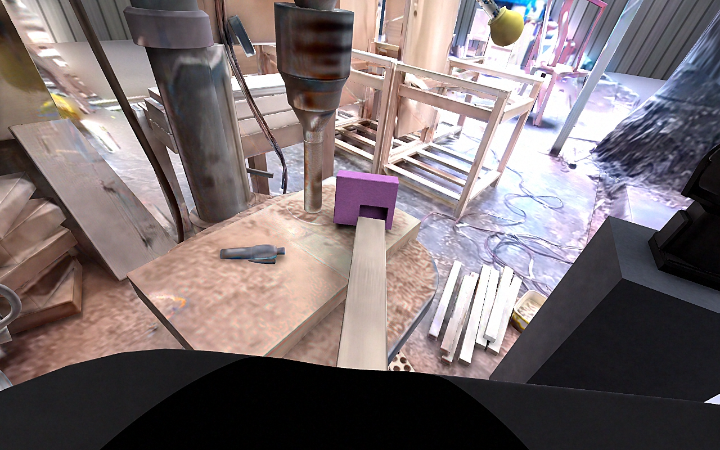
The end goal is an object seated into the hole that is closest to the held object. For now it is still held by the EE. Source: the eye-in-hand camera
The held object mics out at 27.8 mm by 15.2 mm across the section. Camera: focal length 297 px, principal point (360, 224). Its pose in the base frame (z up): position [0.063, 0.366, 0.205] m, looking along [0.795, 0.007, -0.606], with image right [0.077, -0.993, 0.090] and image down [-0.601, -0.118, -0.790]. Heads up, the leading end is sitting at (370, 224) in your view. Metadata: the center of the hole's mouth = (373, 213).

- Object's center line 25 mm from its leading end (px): (369, 238)
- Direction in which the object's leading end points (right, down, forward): [0.06, -0.51, 0.86]
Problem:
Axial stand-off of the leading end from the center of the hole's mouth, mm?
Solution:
Can't tell exactly from this far: about 0 to 28 mm. A closer look would help.
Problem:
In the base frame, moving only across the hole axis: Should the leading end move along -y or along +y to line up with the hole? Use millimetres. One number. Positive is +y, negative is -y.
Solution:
-2.2
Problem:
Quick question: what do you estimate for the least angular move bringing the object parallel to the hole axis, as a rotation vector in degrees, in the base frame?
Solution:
[0, 6, 0]
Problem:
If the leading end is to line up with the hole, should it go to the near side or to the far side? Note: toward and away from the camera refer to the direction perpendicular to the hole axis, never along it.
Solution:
Near side
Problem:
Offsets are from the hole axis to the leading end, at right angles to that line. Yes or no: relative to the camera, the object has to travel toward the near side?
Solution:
Yes
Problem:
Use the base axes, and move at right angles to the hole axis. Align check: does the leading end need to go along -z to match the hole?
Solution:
No
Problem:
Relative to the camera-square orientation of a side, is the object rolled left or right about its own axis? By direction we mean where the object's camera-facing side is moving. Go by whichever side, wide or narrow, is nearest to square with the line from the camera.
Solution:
Right
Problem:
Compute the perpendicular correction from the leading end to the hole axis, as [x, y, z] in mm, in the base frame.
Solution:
[0.6, -2.2, 2.9]
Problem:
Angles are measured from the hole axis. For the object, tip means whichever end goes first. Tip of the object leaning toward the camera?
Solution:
Yes
